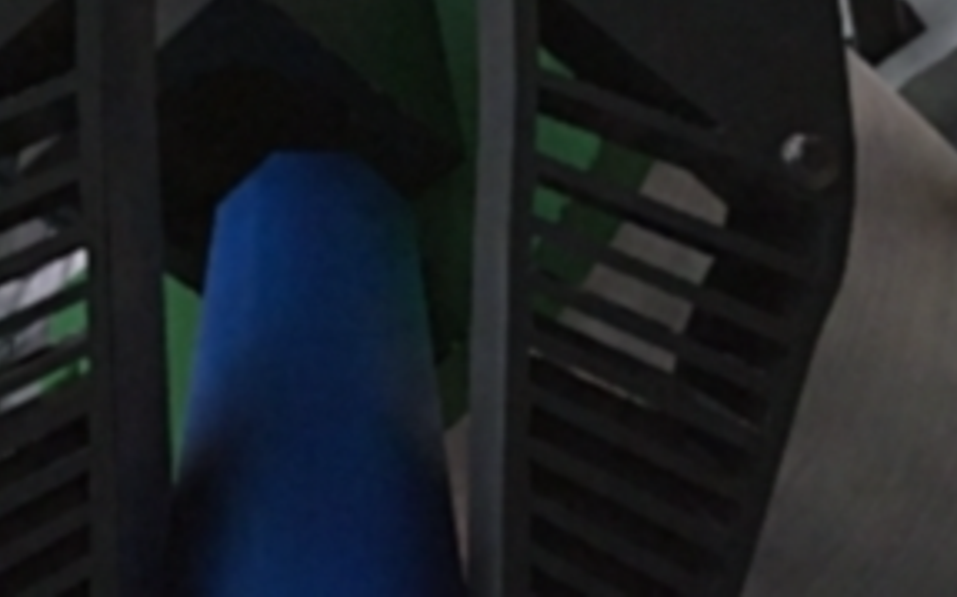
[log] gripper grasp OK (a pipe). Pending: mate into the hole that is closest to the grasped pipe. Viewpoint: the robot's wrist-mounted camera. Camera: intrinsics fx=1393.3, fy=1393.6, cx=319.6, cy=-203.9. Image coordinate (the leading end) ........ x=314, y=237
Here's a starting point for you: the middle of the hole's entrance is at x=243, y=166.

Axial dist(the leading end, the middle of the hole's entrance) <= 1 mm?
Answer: No
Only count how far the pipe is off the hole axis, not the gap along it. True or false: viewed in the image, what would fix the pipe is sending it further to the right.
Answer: False
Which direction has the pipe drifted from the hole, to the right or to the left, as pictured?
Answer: It has drifted to the right.
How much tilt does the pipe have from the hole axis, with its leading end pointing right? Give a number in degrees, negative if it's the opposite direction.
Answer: 2
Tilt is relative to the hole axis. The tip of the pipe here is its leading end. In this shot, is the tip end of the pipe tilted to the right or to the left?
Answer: It's tilted to the right.
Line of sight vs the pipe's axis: 27 deg
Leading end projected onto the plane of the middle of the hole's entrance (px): x=312, y=194
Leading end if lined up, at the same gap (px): x=242, y=208
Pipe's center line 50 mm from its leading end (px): x=313, y=532
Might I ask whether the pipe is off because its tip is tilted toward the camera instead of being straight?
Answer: No
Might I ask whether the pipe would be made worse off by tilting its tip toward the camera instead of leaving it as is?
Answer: No
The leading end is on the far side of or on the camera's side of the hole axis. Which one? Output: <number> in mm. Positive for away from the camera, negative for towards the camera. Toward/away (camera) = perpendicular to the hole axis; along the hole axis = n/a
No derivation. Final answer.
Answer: 4.5
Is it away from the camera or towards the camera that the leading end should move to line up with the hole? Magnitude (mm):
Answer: Towards, 4.5 mm
